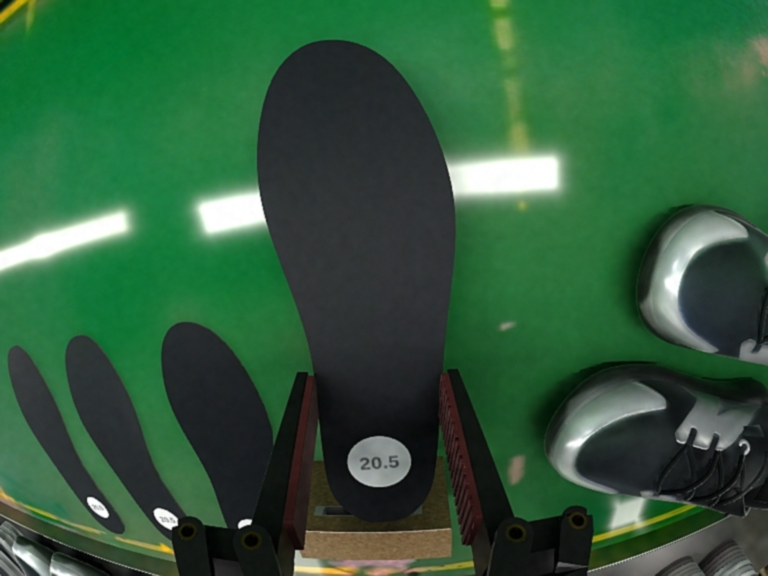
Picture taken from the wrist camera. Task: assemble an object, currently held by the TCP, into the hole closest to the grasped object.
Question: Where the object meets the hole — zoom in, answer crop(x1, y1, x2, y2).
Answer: crop(150, 130, 590, 570)
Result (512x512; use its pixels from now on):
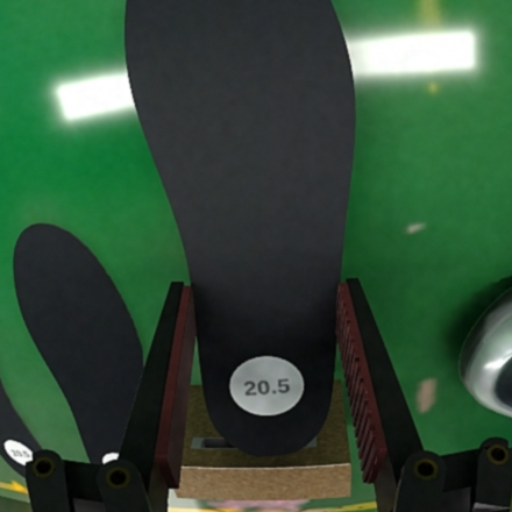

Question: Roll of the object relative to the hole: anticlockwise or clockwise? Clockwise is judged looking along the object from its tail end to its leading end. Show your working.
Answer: Across its leading end, its midline runs from (253, 454) to (296, 450)
Matched to the hole, that would run from (253, 453) to (296, 452)
So it's rolled about 4° anticlockwise
Final answer: Anticlockwise

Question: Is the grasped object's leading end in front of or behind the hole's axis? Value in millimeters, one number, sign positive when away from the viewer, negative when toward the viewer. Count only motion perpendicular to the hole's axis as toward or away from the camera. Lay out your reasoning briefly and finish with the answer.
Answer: Leading end at (274, 453), hole at (253, 443)
Gap along the axis ≈ 11.8 mm
Pushed straight in, it lands at (277, 468)
Its miss has a component of 28.5 px toward the viewer
Scale that way ≈ 1.49 px/mm
Offset = 28.5 / 1.49 = 19.1 mm
Final answer: -19.1

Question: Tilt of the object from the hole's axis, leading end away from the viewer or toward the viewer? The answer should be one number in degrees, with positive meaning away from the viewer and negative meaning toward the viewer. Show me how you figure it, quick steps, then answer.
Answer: If it were straight, the object would be seen about 41° from end-on
It's seen about 46° from end-on
Its tail end leans 46 - 41 = 5° away from the viewer, so its leading end points toward the viewer
Final answer: -5
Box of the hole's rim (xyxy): [200, 436, 306, 447]
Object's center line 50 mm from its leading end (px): (262, 364)
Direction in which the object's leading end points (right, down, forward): [0.10, 0.98, 0.18]
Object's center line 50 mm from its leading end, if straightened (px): (263, 370)
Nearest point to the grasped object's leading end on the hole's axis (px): (250, 427)
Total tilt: 5°
